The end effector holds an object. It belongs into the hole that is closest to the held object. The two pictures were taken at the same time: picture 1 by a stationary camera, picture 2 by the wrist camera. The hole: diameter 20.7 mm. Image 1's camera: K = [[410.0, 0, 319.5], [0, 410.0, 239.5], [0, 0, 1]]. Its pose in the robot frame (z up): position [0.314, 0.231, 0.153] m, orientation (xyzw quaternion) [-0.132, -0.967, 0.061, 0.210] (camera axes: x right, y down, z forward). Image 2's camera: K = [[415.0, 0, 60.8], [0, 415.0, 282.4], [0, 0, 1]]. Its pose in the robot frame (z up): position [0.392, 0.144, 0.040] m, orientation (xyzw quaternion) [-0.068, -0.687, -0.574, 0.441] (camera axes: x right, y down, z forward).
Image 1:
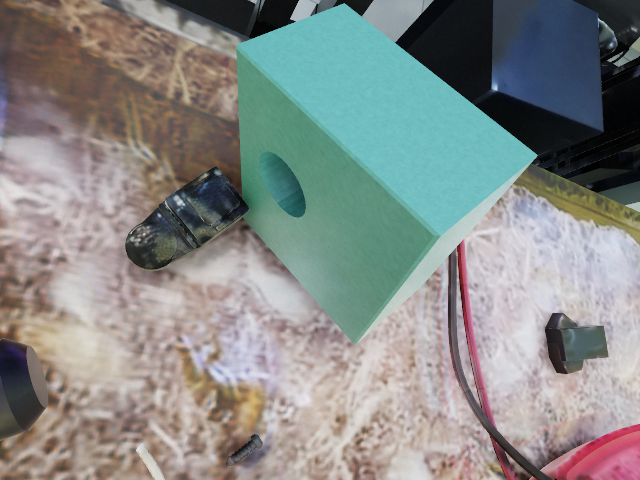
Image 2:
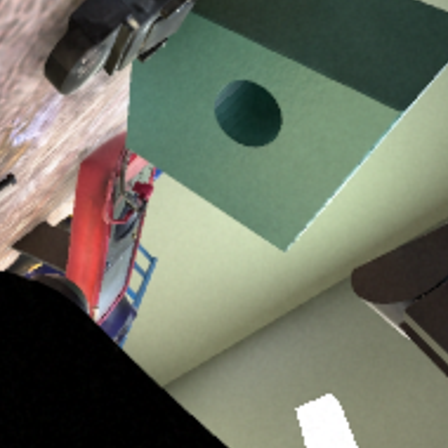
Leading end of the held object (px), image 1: [37, 376]
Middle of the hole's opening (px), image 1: [281, 185]
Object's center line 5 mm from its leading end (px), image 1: [9, 386]
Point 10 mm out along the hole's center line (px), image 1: [253, 202]
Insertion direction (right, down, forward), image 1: [0.74, -0.52, 0.42]
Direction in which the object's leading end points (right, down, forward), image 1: [0.85, -0.26, 0.45]
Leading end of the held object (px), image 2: [67, 294]
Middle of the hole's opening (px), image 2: [246, 115]
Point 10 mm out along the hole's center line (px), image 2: [224, 136]
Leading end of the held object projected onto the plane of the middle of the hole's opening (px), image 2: [232, 133]
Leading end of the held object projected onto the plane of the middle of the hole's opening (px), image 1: [299, 209]

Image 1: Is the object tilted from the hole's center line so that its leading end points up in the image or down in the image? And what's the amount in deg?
16 degrees down

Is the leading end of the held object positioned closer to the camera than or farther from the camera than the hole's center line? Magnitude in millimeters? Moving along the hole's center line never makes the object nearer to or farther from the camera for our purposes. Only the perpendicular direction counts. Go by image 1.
2 mm closer

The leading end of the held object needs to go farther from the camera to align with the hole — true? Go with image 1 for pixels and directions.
Yes

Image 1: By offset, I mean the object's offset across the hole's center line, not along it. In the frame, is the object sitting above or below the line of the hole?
Below

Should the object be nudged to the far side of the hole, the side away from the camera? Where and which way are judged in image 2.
No

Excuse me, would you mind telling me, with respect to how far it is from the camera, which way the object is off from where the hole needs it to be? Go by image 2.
Too far from the camera
